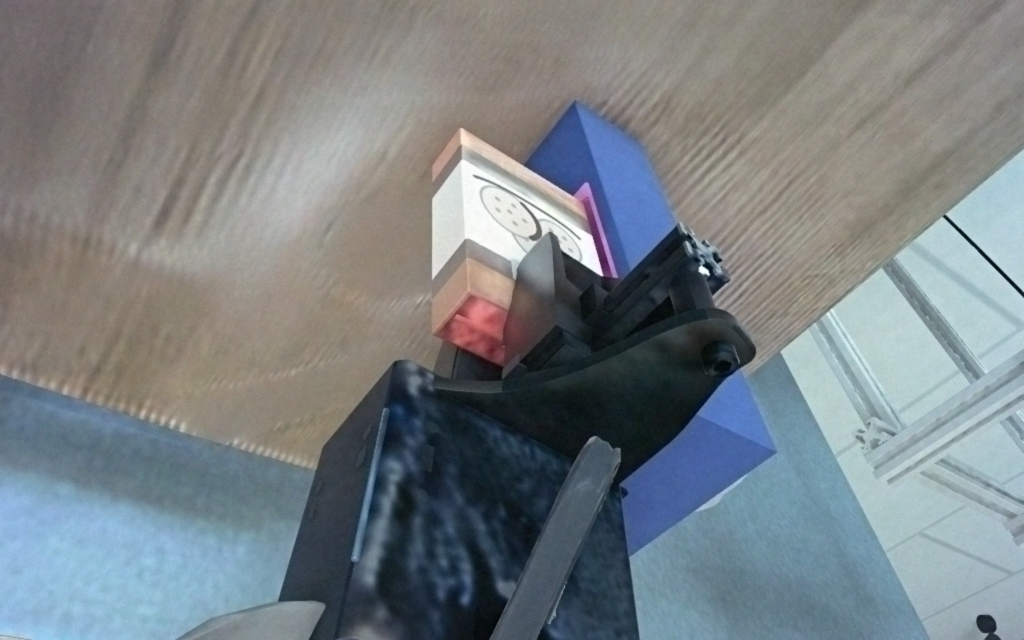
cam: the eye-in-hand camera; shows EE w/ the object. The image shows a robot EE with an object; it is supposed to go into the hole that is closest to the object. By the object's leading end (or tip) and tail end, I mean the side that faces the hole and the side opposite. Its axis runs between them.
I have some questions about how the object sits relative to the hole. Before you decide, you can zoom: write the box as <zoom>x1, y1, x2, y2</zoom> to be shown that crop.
<zoom>340, 120, 800, 580</zoom>
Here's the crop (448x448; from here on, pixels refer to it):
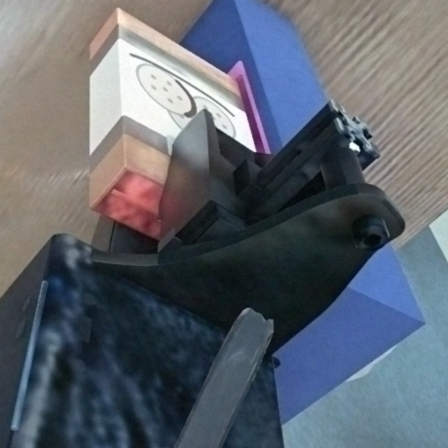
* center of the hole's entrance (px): (242,169)
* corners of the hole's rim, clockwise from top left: (241,71), (294,247), (243,292), (204,113)
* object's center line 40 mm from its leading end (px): (125,105)
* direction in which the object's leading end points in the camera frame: [0.80, 0.40, 0.44]
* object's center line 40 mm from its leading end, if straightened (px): (124,107)
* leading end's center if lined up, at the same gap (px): (236,166)
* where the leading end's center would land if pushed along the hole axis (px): (245,170)
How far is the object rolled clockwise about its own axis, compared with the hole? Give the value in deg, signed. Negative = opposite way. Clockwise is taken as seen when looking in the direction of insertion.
-0.3
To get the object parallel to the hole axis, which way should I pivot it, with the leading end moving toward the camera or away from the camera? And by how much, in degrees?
away, 0.3°
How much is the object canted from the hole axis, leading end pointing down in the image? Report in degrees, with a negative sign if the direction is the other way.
+0.9
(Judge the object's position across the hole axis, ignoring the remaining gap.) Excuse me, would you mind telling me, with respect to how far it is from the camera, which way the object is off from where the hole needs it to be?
Too near the camera
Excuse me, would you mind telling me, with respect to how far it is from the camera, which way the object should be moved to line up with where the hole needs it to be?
Farther from the camera
